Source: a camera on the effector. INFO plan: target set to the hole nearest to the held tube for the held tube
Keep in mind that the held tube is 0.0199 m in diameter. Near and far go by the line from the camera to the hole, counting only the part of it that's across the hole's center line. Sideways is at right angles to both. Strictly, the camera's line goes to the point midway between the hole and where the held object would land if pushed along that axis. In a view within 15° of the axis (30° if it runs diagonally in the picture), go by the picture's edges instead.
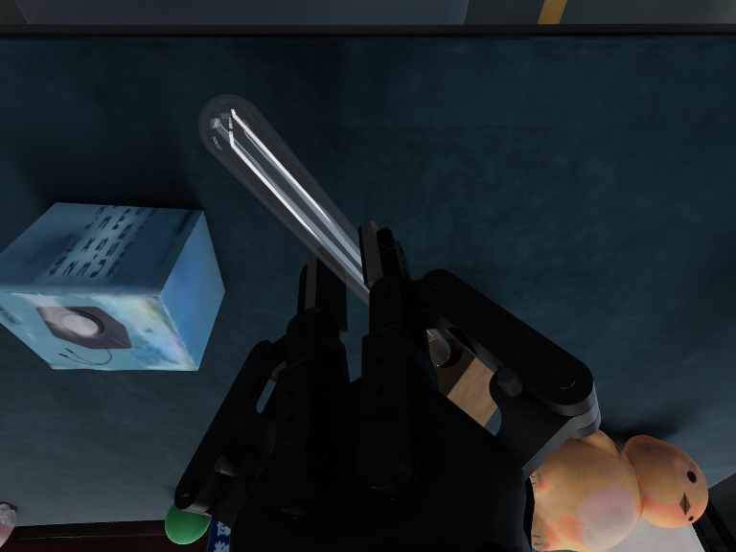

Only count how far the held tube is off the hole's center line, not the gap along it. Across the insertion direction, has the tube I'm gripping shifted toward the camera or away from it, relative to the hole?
It has shifted toward the camera.

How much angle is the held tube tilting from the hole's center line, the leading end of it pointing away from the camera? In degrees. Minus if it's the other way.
+10.4

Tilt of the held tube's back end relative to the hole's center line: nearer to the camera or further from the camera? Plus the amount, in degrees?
10.4° nearer
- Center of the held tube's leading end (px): (436, 352)
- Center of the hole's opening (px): (447, 352)
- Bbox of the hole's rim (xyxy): [432, 338, 462, 367]
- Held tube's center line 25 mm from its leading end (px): (423, 338)
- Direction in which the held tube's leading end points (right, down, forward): [0.46, 0.51, 0.73]
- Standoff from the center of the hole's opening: 14 mm
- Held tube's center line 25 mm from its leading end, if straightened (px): (419, 333)
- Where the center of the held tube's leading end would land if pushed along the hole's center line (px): (445, 362)
